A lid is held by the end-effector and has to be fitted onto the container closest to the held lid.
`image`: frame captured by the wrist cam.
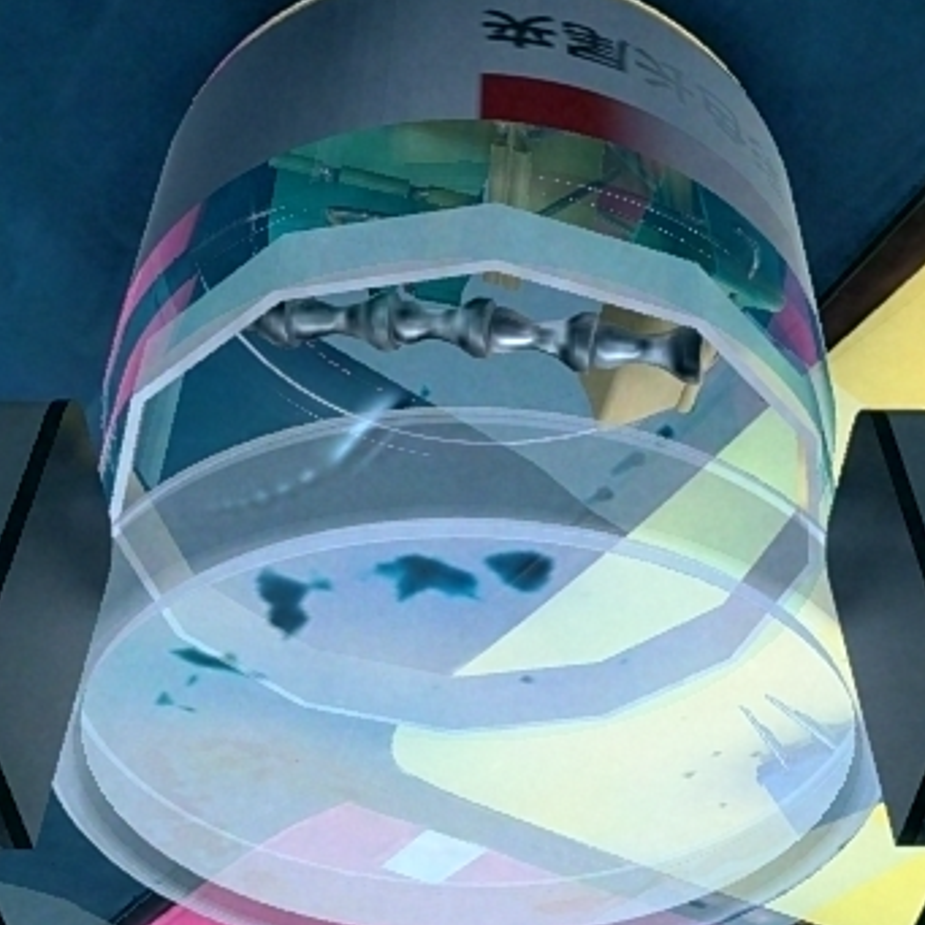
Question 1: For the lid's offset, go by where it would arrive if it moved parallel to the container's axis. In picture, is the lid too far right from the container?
Yes

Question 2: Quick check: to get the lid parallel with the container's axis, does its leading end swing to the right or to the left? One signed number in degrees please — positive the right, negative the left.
0

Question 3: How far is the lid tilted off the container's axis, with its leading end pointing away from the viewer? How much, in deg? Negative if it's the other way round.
1

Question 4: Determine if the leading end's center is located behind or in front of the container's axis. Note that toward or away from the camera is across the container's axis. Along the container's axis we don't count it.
behind

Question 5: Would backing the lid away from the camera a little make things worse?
Yes
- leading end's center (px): [473, 699]
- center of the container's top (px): [472, 544]
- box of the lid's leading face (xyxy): [57, 405, 878, 886]
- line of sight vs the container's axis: 50°
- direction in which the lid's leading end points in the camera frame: [-0.01, -0.75, 0.66]

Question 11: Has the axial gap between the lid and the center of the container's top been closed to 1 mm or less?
no
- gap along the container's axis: 0.0202 m
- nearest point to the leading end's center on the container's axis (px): [469, 669]
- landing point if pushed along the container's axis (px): [476, 576]
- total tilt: 1°
